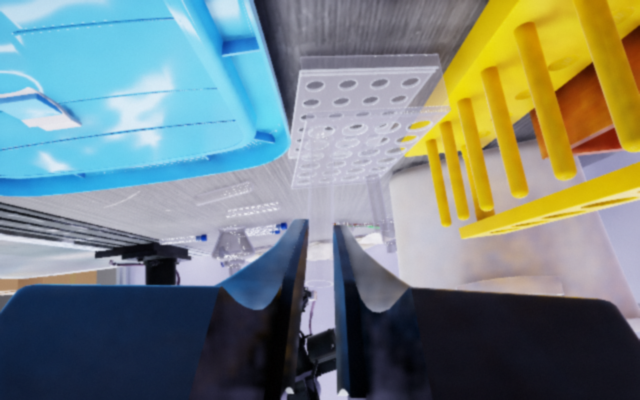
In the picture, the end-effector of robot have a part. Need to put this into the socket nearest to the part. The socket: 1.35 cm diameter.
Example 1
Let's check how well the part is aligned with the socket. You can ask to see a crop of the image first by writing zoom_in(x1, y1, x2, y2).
zoom_in(260, 90, 400, 230)
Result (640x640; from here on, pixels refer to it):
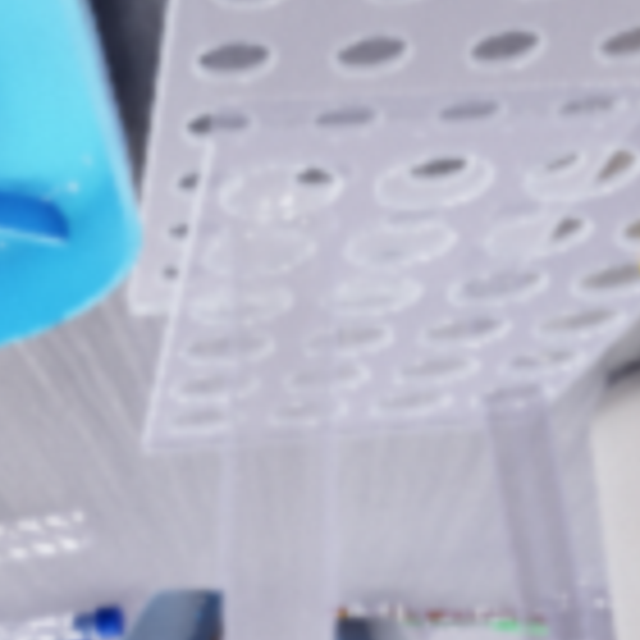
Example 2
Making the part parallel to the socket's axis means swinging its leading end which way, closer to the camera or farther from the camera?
closer
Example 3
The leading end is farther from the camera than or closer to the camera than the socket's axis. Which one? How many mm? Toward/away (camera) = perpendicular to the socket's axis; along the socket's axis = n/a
6.0 mm closer
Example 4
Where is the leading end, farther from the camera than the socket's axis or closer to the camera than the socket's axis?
closer
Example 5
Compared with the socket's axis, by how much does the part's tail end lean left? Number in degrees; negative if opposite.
7
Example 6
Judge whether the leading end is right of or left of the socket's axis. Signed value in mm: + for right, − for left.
0.6
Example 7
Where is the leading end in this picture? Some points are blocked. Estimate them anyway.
[286, 196]
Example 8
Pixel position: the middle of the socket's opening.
[280, 193]
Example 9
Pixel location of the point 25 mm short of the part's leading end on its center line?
[281, 383]
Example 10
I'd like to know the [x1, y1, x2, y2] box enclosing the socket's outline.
[223, 167, 339, 217]
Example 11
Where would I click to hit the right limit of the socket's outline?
[339, 185]
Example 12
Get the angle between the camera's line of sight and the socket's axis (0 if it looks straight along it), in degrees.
66
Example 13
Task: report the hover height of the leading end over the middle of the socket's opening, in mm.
3.0
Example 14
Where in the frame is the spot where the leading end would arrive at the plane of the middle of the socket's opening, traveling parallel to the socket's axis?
[282, 171]
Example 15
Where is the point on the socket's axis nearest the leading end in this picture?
[284, 217]
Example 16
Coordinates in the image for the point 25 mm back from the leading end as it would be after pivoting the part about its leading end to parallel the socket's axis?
[314, 407]
